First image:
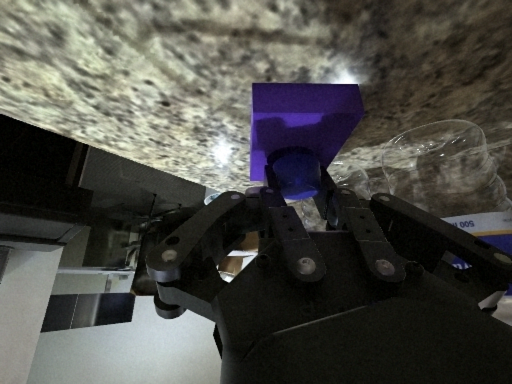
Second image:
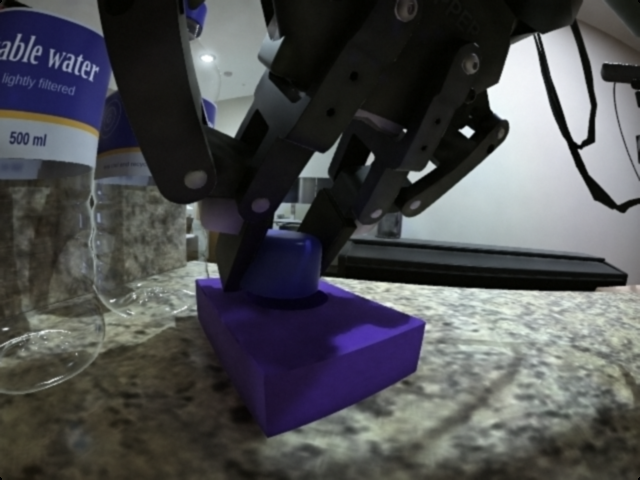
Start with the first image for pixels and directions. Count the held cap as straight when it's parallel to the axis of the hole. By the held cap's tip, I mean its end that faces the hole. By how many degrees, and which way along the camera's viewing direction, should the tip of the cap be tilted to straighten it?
3° toward the camera

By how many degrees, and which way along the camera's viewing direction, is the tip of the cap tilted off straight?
3° away from the camera

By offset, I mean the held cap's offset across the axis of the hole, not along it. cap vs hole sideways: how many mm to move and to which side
3 mm, left

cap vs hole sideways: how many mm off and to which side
3 mm, right

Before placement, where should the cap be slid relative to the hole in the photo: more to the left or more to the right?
It should be slid more to the left.

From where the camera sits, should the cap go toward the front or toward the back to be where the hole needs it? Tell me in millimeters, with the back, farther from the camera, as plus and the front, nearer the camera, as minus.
-2 mm

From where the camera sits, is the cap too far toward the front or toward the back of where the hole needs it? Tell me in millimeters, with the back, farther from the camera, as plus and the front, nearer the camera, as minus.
+2 mm
